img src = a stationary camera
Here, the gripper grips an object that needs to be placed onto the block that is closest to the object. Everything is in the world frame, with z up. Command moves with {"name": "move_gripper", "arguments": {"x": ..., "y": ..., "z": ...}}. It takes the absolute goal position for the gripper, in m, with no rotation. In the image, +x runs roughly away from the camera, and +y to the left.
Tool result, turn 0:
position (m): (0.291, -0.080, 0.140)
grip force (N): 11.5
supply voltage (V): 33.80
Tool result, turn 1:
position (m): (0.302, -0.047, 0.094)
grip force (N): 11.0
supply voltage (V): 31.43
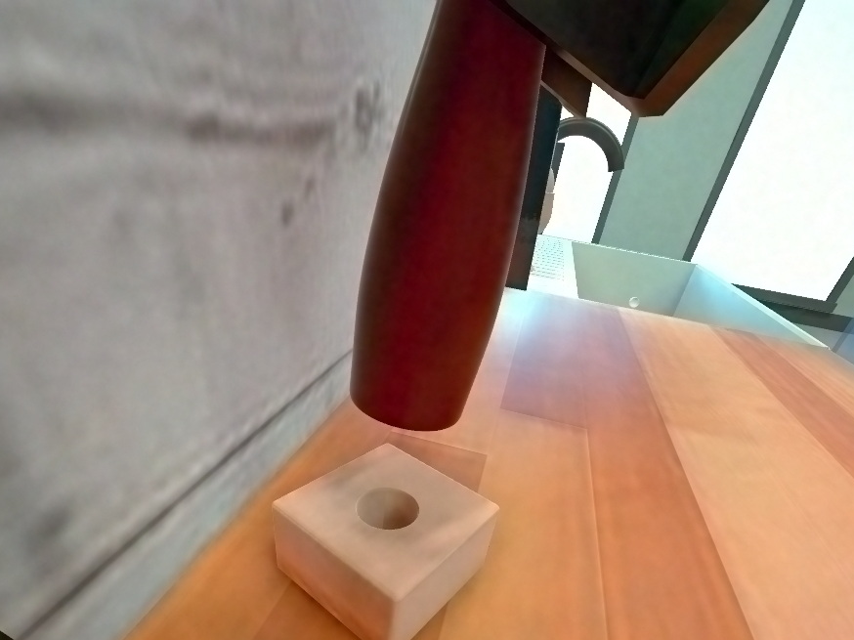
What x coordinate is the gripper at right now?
0.302 m
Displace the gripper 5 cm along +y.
{"name": "move_gripper", "arguments": {"x": 0.302, "y": 0.003, "z": 0.094}}
